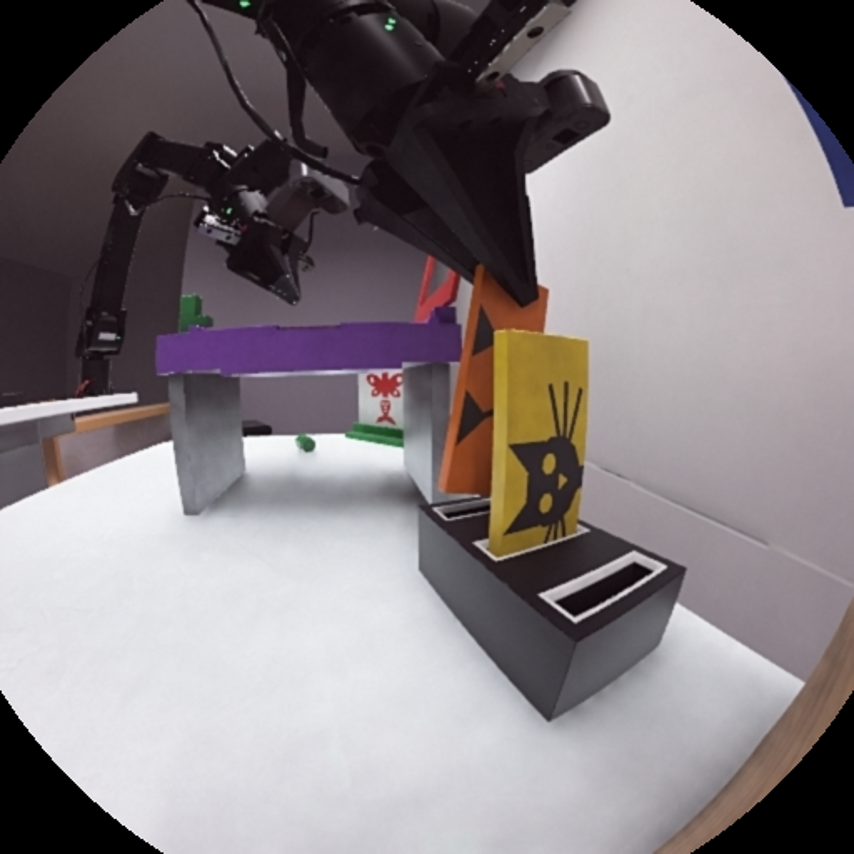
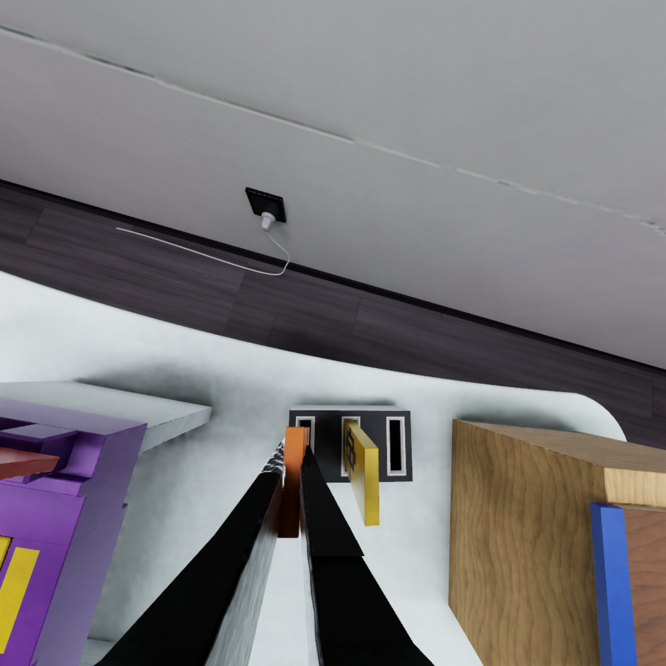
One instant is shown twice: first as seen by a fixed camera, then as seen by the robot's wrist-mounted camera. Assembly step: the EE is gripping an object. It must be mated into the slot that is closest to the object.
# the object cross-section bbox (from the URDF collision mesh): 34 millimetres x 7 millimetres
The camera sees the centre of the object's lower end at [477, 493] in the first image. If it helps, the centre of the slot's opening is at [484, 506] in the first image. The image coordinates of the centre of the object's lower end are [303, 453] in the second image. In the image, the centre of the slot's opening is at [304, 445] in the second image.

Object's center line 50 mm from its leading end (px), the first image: [500, 372]
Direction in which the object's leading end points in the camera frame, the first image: [-0.18, 0.98, 0.05]
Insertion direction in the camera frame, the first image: [0.00, 0.99, 0.14]
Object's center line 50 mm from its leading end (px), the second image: [299, 462]
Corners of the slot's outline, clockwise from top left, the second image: [298, 418], [312, 418], [310, 474], [296, 474]
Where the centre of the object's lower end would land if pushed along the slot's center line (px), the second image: [303, 450]
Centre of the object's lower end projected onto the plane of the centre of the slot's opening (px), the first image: [477, 506]

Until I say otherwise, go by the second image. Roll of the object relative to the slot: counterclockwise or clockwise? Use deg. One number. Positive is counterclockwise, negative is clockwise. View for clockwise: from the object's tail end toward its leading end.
-1

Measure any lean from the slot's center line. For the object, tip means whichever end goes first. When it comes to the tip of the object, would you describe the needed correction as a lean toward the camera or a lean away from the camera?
Toward

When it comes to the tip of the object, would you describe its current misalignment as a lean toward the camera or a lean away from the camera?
Away

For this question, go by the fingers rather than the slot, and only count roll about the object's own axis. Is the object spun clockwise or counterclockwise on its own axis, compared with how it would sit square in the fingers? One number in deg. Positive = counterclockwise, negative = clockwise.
-1

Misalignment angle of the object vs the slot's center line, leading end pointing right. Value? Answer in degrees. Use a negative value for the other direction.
2

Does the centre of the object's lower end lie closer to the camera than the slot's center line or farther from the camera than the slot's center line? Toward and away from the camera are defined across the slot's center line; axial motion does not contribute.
Farther

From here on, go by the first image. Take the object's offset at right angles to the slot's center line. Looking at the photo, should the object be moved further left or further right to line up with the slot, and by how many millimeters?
Further right, 3 mm

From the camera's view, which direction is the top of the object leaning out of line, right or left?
Right

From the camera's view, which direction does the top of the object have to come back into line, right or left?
Left
